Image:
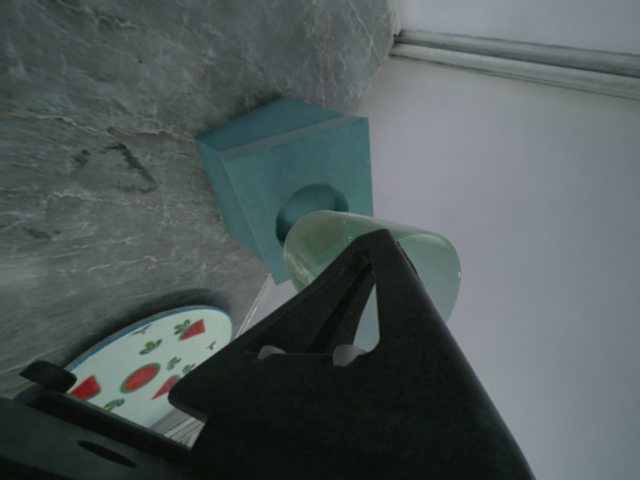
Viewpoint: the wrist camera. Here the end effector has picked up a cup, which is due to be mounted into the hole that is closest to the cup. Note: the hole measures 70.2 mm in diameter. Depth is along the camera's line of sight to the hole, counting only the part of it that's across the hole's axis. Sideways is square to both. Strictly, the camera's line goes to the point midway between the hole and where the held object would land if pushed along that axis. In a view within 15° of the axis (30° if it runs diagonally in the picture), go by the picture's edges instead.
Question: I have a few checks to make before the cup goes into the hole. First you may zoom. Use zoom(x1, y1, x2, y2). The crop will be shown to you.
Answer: zoom(180, 110, 390, 320)
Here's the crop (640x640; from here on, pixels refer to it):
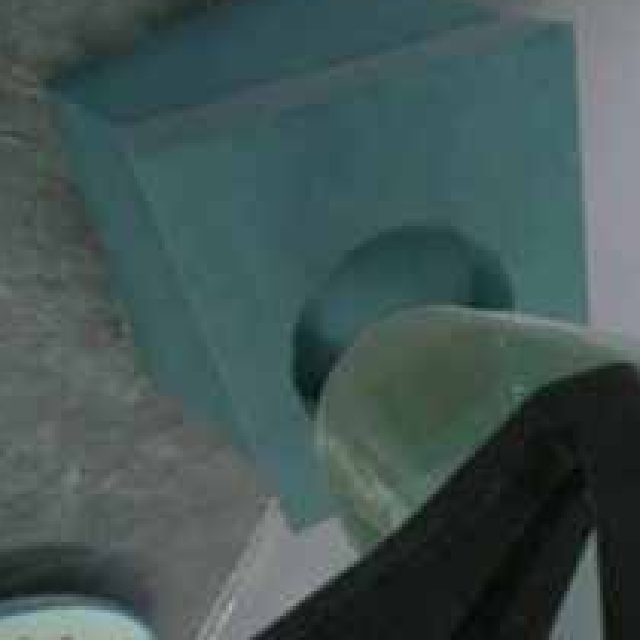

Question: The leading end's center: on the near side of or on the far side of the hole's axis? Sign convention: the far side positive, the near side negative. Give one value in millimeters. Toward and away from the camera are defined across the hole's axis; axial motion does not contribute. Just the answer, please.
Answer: 3.6

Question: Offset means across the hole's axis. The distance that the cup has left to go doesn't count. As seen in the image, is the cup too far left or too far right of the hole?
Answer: Too far left

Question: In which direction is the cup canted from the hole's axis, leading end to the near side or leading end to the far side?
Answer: far side

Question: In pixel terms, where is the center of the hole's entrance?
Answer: (410, 345)

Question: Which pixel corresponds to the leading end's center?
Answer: (423, 415)

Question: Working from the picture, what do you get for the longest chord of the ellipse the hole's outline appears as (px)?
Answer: 247 px

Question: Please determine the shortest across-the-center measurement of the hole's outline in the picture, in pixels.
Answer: 200 px

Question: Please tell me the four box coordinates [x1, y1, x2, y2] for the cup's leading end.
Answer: [315, 305, 518, 515]

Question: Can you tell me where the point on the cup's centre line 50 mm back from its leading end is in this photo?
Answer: (524, 500)

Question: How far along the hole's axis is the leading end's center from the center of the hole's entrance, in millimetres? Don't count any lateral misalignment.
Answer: 21.9 mm

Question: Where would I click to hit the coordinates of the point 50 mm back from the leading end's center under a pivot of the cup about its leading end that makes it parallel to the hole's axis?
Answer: (525, 529)

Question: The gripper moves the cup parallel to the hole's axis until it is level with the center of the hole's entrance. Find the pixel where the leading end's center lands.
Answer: (390, 378)
